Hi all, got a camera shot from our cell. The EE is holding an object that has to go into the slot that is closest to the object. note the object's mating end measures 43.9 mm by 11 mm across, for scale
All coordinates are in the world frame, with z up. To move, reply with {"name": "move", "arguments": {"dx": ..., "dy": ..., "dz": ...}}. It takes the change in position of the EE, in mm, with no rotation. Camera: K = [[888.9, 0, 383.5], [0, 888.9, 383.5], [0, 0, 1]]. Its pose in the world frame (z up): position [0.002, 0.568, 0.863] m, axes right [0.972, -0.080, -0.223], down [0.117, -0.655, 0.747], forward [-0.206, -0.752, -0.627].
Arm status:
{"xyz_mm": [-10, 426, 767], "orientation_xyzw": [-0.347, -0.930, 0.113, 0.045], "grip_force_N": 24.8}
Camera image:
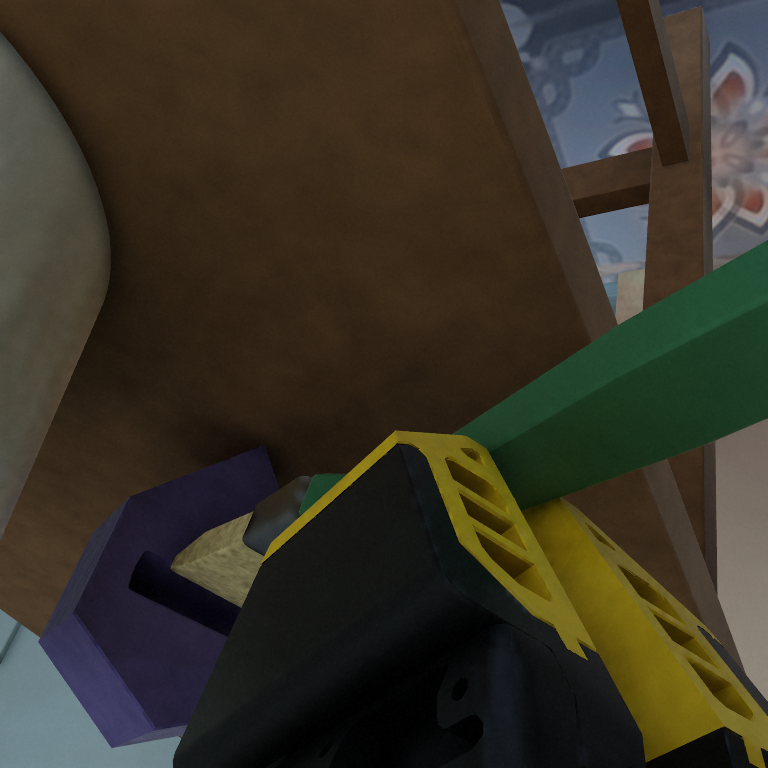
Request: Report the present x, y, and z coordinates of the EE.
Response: [-10, 426, 767]
